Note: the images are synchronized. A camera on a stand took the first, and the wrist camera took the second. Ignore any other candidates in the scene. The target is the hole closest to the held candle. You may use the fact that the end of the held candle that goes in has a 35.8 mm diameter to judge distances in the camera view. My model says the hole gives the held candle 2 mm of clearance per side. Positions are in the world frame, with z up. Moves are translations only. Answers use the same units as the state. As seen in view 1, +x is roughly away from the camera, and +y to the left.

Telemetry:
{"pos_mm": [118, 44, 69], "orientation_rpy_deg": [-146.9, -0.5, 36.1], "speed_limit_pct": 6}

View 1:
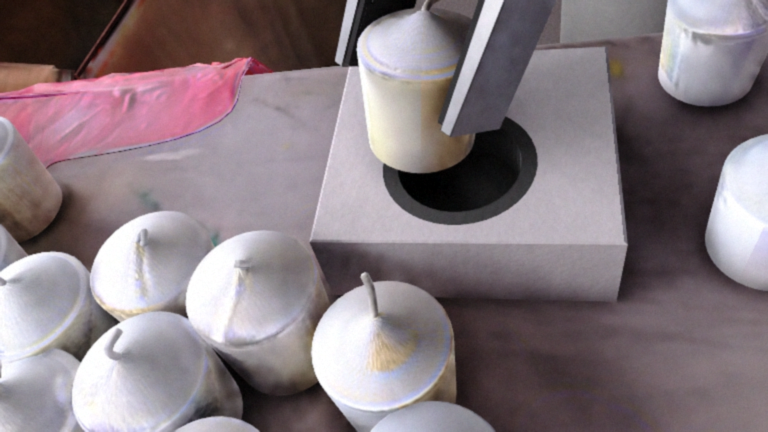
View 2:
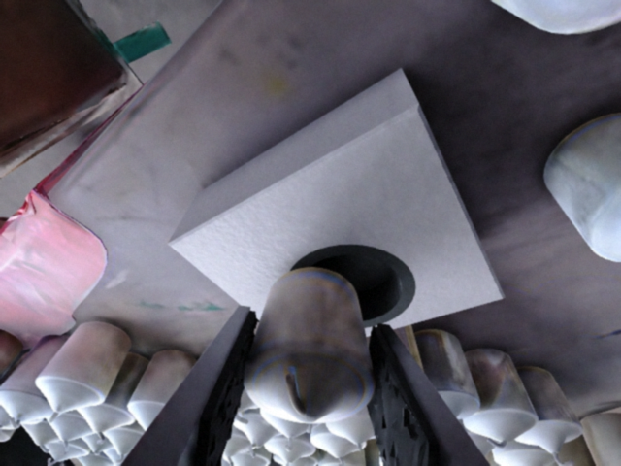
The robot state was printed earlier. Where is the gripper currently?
[118, 44, 69]

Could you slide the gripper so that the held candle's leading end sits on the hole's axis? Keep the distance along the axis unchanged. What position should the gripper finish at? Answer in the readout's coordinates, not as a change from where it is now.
[109, 34, 69]
